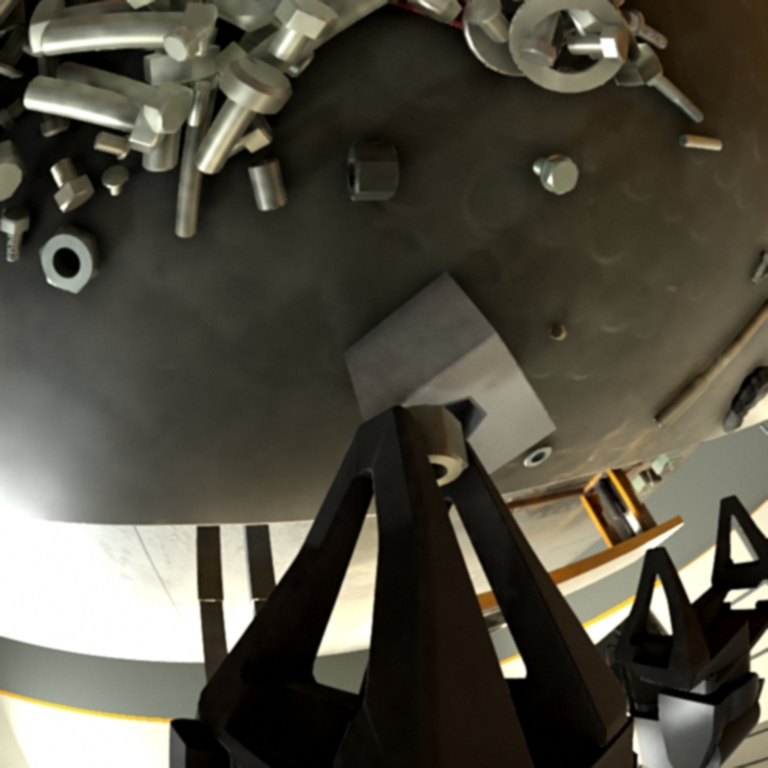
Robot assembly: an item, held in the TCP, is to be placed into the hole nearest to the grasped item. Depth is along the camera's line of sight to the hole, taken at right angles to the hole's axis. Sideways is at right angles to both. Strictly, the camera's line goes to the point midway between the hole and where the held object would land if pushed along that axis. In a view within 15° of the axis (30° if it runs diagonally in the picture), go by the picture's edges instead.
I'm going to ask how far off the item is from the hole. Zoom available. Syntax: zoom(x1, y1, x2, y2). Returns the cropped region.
zoom(290, 230, 540, 480)
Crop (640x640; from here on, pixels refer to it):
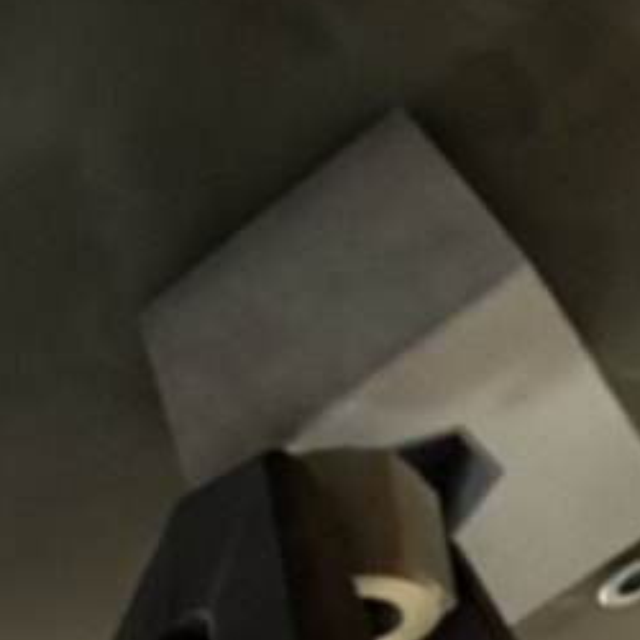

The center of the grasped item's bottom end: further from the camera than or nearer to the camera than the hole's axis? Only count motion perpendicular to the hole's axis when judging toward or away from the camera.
Nearer

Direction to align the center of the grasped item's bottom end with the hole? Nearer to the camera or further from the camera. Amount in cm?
1.57 cm further

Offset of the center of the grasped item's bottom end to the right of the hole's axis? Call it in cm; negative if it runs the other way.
-0.68

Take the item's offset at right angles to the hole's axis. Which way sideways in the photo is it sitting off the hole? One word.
left
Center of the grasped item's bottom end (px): x=333, y=498
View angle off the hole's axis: 55°
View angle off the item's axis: 56°
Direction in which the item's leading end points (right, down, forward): [-0.04, -0.76, 0.64]
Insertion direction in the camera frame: [-0.25, -0.67, 0.70]
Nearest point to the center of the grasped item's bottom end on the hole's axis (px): x=430, y=549
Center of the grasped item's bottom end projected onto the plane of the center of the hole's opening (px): x=311, y=447
